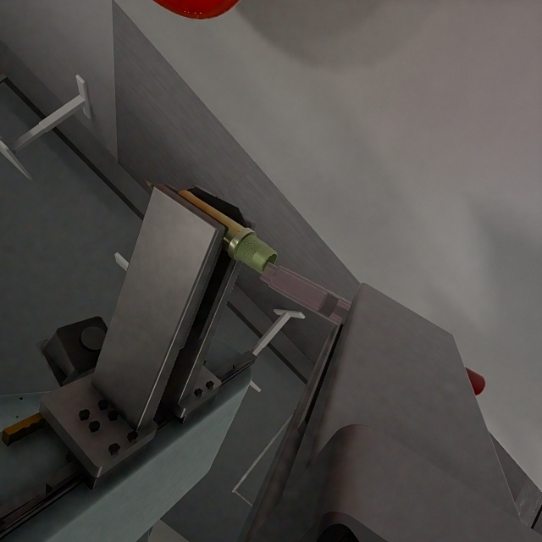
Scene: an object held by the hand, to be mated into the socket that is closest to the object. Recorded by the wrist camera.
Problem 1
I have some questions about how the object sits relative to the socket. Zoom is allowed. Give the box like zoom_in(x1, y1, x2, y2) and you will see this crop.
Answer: zoom_in(210, 220, 380, 390)
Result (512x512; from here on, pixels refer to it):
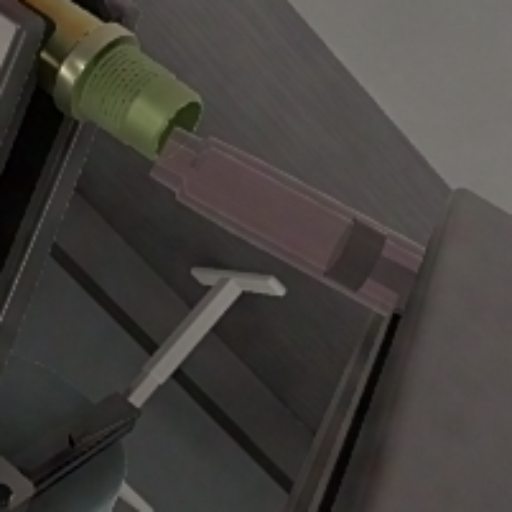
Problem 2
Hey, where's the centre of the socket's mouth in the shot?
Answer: (179, 129)
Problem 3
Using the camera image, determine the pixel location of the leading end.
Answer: (162, 150)
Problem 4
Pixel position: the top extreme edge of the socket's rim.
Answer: (199, 101)
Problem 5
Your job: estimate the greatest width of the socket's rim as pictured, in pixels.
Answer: 69 px
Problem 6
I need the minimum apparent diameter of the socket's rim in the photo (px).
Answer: 25 px
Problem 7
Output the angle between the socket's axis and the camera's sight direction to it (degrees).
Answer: 68°
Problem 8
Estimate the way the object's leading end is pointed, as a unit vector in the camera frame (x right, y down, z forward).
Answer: [-0.88, -0.48, 0.02]
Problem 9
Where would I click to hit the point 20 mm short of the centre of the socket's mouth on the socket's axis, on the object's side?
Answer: (334, 238)
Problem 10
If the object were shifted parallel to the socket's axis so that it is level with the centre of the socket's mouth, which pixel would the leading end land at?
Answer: (143, 137)
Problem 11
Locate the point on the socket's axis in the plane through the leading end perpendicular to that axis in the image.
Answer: (197, 142)
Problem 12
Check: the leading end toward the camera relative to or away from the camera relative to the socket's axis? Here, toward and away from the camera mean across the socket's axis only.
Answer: Toward
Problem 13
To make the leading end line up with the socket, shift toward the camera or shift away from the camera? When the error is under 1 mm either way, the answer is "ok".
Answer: Away
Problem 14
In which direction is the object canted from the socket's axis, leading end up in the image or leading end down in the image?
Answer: Down
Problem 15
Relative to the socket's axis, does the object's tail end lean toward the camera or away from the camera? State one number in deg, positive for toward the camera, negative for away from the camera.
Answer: -20
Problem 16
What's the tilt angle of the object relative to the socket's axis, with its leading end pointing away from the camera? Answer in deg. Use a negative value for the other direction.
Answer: -20
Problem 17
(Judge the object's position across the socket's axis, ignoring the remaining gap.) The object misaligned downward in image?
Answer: Yes
